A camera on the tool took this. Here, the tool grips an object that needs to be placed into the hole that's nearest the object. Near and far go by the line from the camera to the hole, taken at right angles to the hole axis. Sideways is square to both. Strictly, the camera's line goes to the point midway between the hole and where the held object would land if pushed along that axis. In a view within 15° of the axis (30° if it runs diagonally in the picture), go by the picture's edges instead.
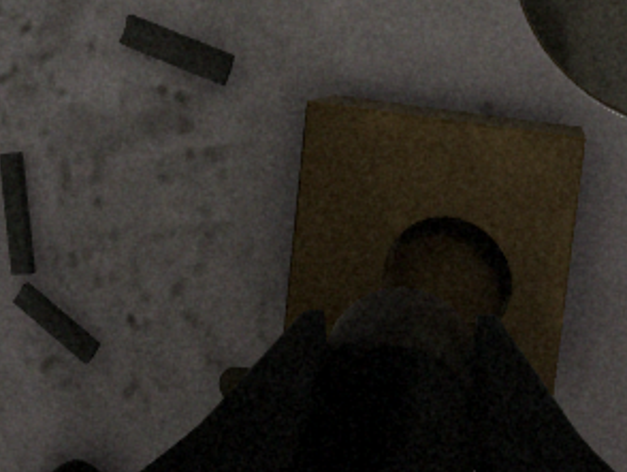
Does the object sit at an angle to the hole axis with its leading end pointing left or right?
left
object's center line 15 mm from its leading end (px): (396,408)
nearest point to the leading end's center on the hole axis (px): (415,347)
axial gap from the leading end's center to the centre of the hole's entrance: 32 mm
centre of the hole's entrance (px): (445,281)
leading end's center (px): (401,361)
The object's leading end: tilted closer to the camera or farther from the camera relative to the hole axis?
farther
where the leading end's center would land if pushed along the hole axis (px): (434,293)
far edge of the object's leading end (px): (369,430)
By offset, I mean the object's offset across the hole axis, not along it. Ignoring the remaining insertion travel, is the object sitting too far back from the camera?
Yes.
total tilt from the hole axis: 9.8 deg
